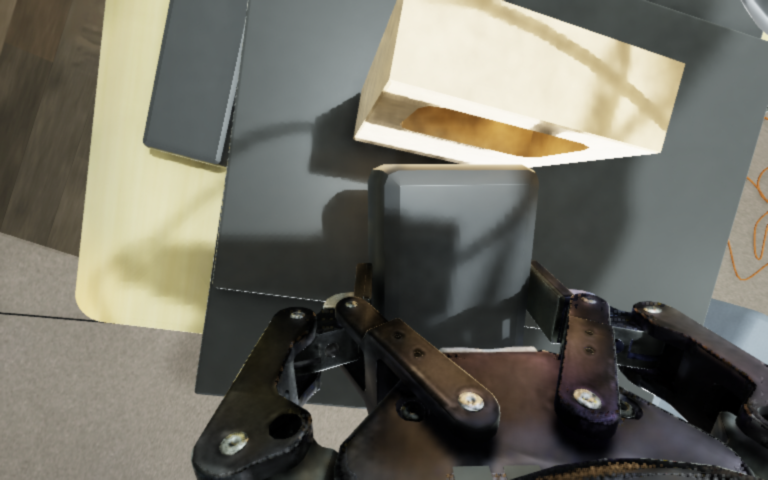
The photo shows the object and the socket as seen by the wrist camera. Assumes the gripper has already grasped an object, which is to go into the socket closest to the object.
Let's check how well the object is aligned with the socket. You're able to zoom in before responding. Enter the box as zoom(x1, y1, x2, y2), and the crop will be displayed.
zoom(270, 30, 680, 440)
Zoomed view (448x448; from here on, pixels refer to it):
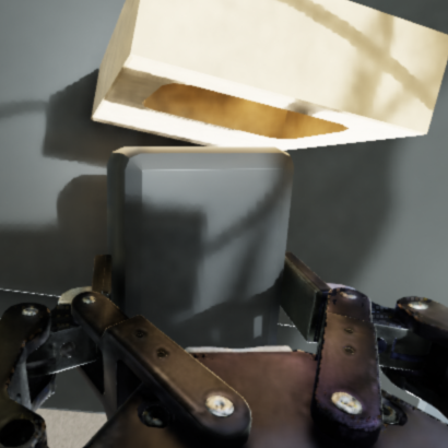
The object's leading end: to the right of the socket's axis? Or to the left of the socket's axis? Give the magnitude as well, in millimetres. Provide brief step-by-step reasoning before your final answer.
Leading end at (194, 146), socket at (237, 116)
Gap along the axis ≈ 14.2 mm
Pushed straight in, it lands at (201, 112)
Its miss has a component of 35.6 px to the left
Scale that way ≈ 2.47 px/mm
Offset = 35.6 / 2.47 = 14.4 mm
So: left, 14.4 mm
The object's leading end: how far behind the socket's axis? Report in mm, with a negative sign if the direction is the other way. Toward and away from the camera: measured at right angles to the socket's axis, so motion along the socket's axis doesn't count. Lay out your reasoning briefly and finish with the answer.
Leading end at (194, 146), socket at (237, 116)
Gap along the axis ≈ 14.2 mm
Pushed straight in, it lands at (201, 112)
Its miss has a component of 1.5 px away from the viewer
Scale that way ≈ 0.59 px/mm
Offset = 1.5 / 0.59 = 2.5 mm
So: 2.5
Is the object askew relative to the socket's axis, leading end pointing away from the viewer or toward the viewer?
toward
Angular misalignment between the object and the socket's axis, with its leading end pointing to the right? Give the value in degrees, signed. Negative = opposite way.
-9
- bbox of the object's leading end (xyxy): [114, 146, 288, 146]
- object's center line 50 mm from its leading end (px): (190, 259)
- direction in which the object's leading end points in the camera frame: [0.00, -0.97, -0.22]
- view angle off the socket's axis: 77°
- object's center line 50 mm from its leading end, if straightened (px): (171, 260)
